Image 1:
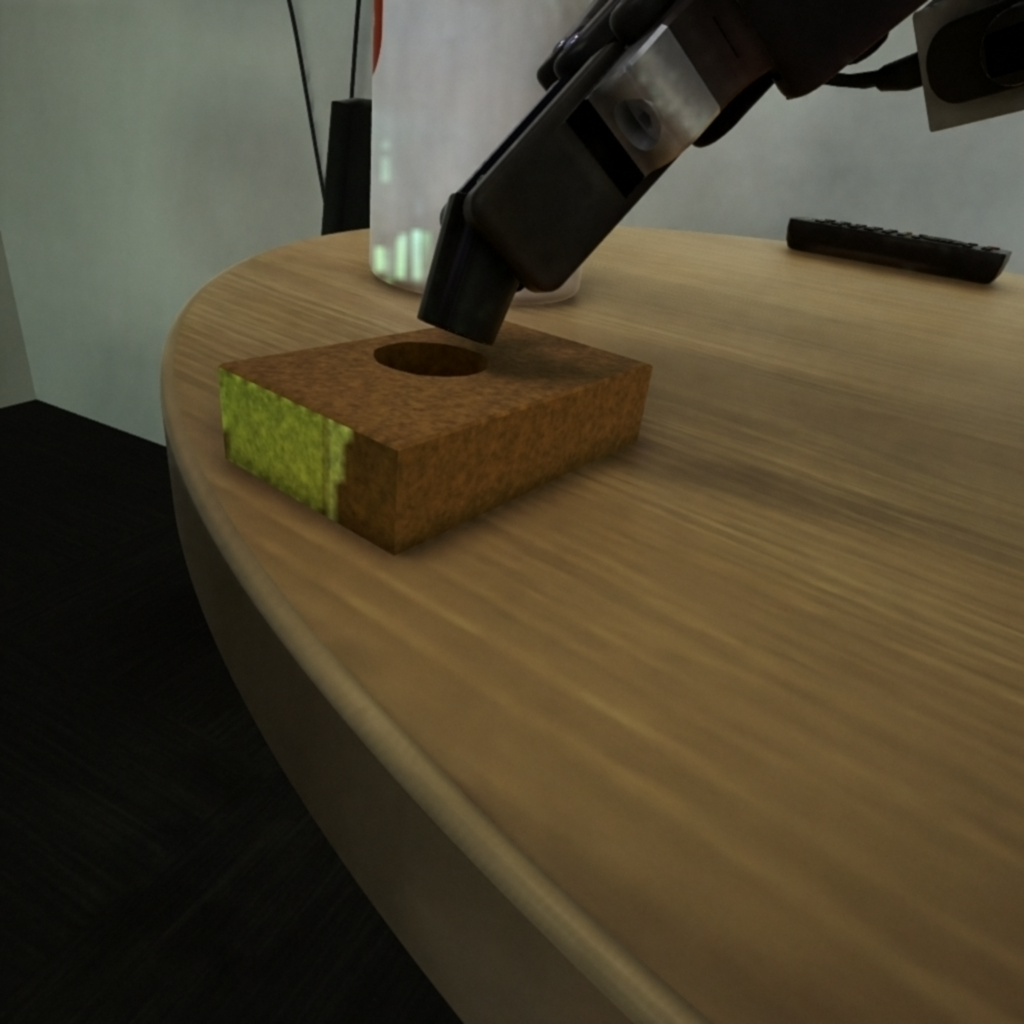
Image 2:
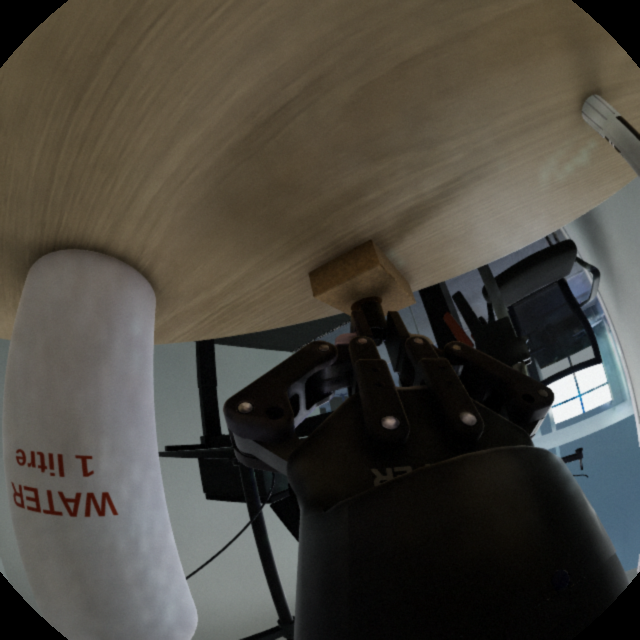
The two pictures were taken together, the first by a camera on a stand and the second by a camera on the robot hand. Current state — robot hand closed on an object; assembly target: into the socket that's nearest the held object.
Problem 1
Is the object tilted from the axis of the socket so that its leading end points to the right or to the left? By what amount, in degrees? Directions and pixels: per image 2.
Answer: Right, 6°
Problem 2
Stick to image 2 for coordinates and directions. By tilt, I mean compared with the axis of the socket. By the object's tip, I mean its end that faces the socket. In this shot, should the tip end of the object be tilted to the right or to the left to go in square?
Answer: It should be tilted to the left.
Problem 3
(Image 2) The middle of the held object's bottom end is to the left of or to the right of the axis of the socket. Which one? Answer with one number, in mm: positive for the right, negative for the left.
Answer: 1.8
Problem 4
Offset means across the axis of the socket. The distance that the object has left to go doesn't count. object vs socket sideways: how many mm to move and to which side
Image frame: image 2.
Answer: 1.8 mm, left
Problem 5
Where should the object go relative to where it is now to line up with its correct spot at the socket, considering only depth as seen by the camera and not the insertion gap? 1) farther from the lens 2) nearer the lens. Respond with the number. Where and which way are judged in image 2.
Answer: 1
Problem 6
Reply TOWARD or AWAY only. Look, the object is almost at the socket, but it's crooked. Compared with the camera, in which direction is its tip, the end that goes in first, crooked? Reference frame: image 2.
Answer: AWAY
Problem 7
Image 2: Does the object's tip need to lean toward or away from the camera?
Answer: It needs to lean toward the camera.
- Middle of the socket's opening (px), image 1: (432, 358)
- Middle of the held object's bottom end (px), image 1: (454, 333)
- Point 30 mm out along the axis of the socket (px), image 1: (441, 191)
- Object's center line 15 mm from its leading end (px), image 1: (480, 256)
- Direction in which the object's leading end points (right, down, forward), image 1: [-0.34, 0.92, 0.18]
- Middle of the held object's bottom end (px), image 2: (370, 308)
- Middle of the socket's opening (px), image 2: (366, 304)
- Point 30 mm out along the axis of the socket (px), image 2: (378, 345)
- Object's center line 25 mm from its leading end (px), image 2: (374, 338)
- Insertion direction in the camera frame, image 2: [-0.19, -0.90, 0.39]
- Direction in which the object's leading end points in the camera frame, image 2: [0.01, -0.75, 0.66]
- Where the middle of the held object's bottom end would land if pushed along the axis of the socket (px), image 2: (368, 301)
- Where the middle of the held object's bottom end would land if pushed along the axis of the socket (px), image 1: (452, 359)
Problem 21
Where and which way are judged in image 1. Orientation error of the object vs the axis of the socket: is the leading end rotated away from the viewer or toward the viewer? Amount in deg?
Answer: Toward, 16°
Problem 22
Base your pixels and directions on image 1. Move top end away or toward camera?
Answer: toward
